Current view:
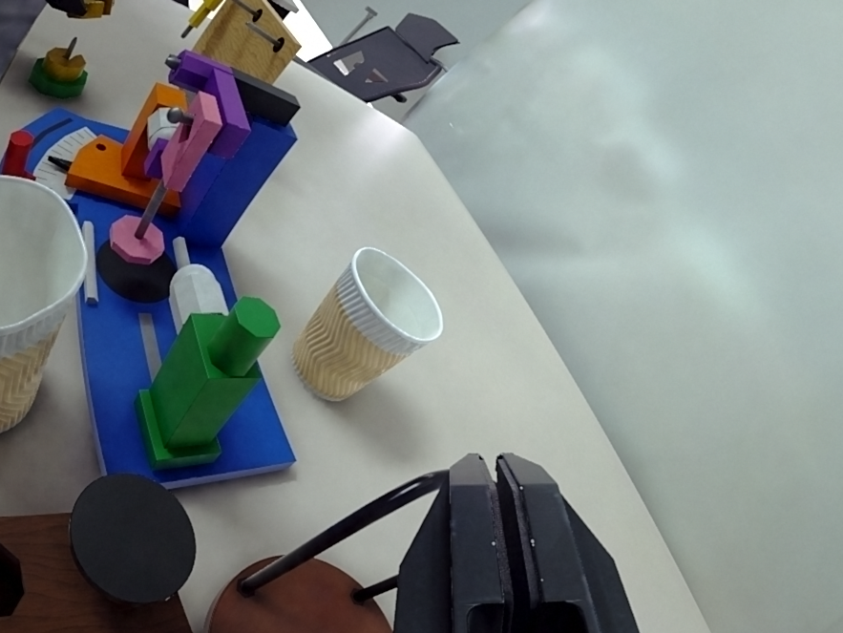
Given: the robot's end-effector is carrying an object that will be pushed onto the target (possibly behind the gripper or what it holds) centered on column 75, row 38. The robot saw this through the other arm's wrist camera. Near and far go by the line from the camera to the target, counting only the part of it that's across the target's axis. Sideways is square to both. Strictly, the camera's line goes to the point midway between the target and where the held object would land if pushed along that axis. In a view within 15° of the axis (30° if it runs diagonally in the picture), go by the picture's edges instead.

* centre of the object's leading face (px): (88, 15)
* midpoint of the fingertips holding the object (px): (99, 8)
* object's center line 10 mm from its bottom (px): (90, 3)
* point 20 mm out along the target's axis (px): (85, 16)
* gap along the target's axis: 23.5 mm
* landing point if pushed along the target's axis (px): (75, 40)
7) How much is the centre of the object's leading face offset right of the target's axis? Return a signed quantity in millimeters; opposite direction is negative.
+1.0
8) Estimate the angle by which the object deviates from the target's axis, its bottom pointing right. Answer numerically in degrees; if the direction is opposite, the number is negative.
+19
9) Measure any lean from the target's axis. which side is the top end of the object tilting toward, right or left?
left
